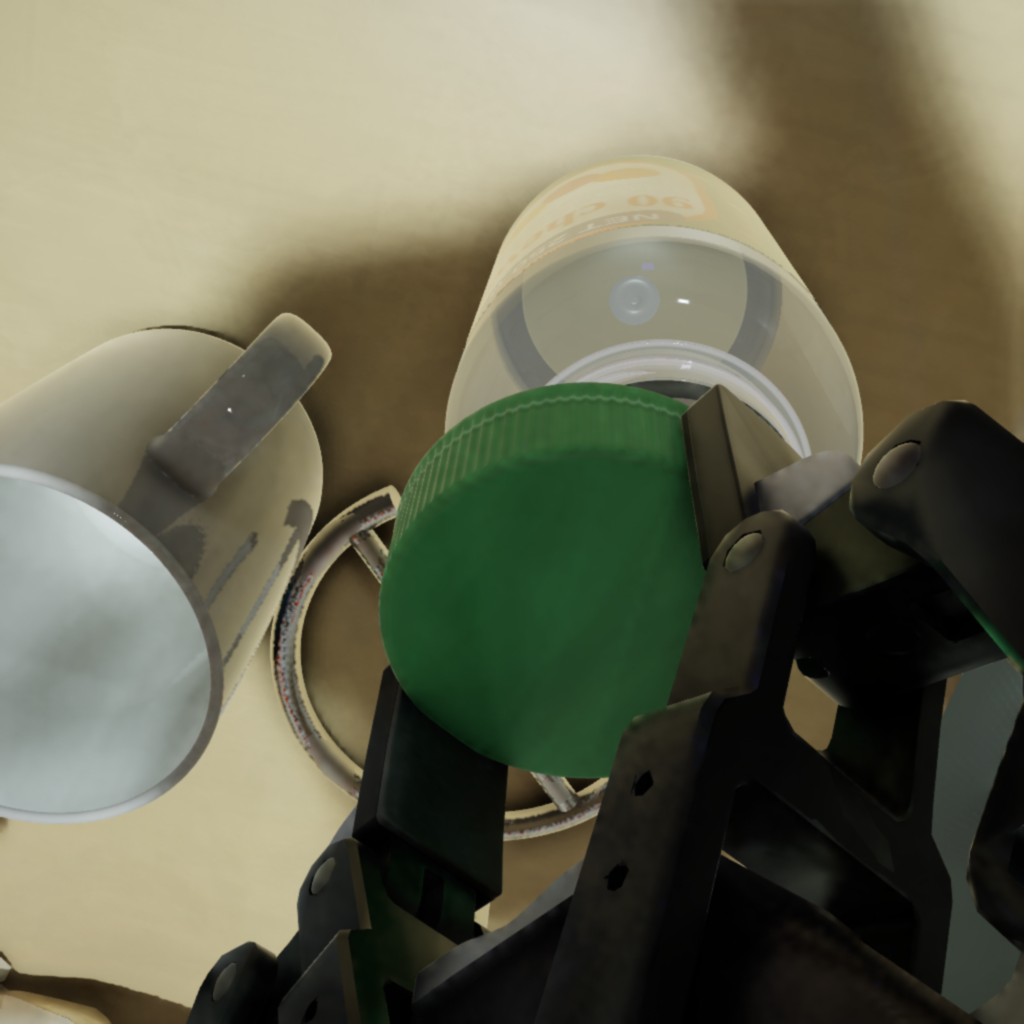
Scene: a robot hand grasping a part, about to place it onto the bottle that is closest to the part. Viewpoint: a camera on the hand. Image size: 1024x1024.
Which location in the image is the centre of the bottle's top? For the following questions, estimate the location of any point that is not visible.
(659, 519)
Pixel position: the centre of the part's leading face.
(585, 553)
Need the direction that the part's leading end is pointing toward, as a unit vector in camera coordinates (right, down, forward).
[0.05, -0.54, 0.84]
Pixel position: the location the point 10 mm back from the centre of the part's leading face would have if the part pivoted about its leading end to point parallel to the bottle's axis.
(585, 584)
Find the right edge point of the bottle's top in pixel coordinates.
(810, 512)
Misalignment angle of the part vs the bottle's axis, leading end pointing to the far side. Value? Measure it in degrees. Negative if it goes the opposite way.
-9
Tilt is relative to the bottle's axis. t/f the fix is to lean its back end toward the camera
true
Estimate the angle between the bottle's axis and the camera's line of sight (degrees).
24
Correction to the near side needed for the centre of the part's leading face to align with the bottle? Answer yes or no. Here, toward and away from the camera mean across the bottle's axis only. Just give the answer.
no
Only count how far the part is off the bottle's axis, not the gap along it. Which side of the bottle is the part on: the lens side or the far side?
the lens side
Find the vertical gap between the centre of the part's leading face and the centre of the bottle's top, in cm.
1.72
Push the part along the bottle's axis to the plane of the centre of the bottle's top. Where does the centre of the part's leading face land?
(586, 508)
